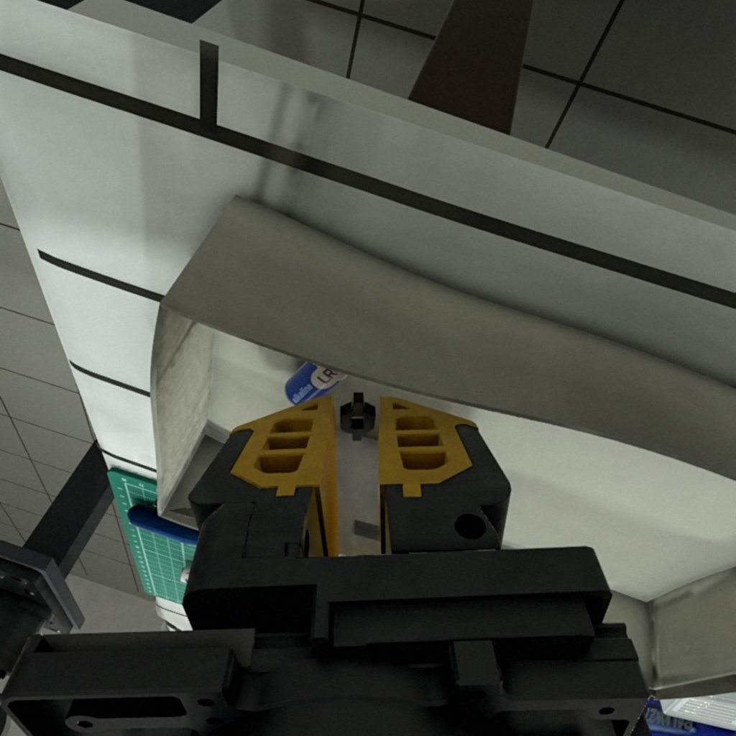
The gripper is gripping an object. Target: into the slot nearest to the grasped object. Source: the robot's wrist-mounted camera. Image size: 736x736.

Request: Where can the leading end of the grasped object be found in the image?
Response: [356, 436]

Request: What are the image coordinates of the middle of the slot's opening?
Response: [369, 530]

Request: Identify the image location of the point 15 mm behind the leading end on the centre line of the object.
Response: [357, 412]

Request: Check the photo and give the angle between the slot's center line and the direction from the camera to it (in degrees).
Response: 25

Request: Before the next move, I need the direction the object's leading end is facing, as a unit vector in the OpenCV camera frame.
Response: [-0.04, 0.59, 0.81]

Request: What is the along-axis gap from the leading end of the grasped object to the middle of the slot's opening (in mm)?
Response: 29.5

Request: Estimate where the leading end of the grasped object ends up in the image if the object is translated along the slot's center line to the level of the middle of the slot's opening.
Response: [354, 480]

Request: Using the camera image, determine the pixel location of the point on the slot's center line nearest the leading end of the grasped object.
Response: [373, 489]

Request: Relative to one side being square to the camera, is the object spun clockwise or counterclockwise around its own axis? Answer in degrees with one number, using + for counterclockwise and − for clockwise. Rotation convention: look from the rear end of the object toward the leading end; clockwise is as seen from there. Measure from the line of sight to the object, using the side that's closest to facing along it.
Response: +3

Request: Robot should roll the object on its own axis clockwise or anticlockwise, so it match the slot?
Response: clockwise

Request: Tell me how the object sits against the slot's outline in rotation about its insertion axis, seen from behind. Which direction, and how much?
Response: Counterclockwise, 16 degrees

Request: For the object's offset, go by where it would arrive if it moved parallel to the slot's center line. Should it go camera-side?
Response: Yes.

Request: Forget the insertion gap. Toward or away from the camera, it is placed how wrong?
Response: Too far away from the camera

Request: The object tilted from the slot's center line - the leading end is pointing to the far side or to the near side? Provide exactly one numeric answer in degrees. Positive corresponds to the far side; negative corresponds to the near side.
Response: +5

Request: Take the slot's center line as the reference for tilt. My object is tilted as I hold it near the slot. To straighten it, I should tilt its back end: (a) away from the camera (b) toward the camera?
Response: a

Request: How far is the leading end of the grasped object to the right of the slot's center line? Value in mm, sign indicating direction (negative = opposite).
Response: -6.9

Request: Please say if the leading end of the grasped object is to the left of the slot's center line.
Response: Yes
